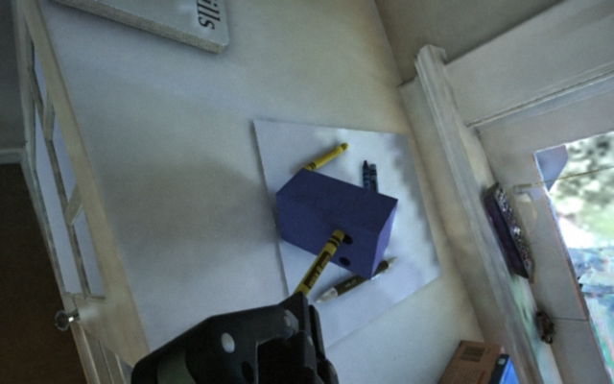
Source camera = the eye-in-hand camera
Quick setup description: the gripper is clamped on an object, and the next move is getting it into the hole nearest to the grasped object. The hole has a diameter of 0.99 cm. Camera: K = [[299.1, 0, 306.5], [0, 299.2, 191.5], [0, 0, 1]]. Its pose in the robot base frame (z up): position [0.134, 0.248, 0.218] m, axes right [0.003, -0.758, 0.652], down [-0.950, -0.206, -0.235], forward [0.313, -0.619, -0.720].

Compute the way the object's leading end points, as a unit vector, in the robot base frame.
[0.79, -0.60, 0.12]
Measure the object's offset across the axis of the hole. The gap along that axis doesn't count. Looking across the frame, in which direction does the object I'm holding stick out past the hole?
To the left.
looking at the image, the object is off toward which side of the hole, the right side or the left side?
the left side
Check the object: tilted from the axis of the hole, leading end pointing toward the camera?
yes
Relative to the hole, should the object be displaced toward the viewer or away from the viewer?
Away from the viewer
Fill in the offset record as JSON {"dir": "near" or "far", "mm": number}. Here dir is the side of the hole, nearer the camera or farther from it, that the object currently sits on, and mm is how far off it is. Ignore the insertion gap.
{"dir": "near", "mm": 2.5}
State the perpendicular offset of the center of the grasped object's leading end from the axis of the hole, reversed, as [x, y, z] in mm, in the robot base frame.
[-4.6, -5.0, 1.4]
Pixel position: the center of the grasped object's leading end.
(339, 233)
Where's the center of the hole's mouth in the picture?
(346, 239)
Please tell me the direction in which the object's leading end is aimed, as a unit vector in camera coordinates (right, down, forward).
[0.53, -0.65, 0.54]
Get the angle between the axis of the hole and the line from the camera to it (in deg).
52.1°
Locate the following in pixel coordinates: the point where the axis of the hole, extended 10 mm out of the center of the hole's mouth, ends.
(340, 248)
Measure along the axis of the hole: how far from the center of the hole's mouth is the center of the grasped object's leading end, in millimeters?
0.7 mm
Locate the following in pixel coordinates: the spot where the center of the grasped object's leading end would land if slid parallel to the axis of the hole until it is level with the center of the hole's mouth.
(340, 232)
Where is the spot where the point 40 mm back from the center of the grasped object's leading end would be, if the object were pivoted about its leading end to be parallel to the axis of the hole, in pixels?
(312, 273)
